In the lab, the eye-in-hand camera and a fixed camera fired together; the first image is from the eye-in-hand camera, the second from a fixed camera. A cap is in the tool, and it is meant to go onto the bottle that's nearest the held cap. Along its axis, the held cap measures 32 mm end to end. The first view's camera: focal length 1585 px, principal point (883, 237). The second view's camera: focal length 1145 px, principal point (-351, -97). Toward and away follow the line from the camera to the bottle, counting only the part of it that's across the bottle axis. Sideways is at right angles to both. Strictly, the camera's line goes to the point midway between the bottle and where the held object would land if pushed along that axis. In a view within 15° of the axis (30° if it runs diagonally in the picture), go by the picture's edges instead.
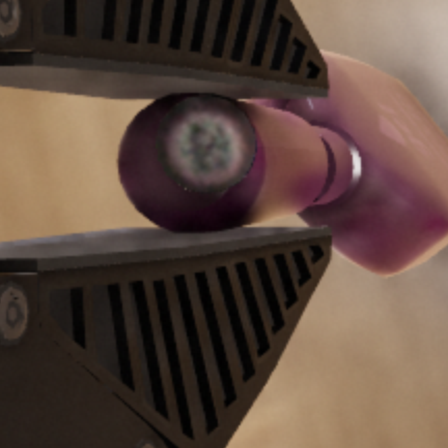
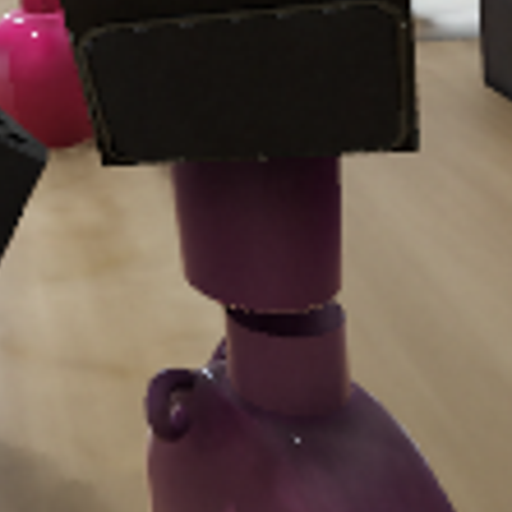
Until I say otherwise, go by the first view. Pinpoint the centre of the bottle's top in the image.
(294, 166)
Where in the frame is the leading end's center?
(273, 164)
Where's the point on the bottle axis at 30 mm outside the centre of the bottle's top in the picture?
(213, 170)
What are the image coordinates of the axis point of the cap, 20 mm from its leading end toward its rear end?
(221, 163)
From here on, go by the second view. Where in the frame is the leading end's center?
(260, 280)
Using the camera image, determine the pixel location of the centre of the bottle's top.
(282, 309)
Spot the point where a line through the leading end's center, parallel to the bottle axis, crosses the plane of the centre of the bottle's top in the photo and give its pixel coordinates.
(262, 306)
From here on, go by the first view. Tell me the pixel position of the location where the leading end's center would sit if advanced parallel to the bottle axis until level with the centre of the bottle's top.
(280, 163)
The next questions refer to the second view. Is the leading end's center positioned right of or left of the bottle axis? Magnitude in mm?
2 mm left
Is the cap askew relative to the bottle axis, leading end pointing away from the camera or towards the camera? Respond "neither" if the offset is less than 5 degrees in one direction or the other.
neither
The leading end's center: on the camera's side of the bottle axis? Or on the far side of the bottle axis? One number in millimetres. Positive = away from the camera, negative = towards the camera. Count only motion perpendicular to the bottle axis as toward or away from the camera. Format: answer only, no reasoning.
0
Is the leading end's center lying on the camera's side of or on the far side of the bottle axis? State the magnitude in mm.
0 mm
